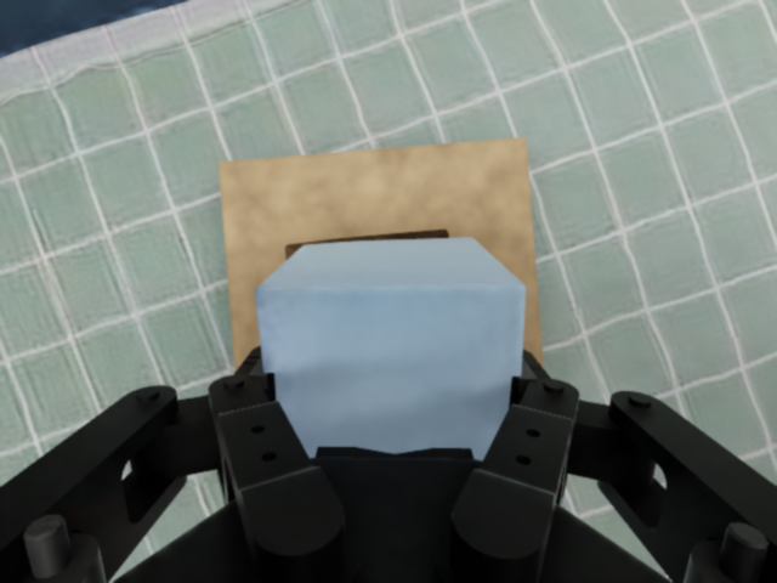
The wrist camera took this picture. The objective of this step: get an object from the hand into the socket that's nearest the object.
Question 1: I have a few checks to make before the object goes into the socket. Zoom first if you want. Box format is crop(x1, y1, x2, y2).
crop(230, 150, 590, 510)
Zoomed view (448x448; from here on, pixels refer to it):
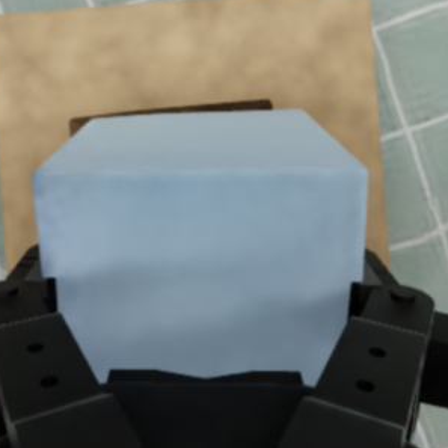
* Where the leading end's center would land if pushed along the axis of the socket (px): (199, 213)
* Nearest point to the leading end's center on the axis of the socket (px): (177, 215)
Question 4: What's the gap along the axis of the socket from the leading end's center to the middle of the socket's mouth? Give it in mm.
Hard to tell from nearly end-on: about 0 to 20 mm. A side view would settle it.
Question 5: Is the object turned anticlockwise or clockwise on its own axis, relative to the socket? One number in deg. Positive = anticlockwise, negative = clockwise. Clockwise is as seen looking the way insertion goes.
-3
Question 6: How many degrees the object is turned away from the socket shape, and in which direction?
3° clockwise
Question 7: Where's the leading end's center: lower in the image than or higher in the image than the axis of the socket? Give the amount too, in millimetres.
0 mm
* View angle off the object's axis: 20°
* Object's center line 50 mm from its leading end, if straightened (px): (198, 232)
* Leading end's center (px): (199, 216)
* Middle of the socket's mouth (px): (178, 212)
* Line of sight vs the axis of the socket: 5°
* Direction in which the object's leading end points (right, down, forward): [0.00, -0.27, 0.96]
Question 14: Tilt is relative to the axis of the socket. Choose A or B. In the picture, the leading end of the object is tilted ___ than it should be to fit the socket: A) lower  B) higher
B
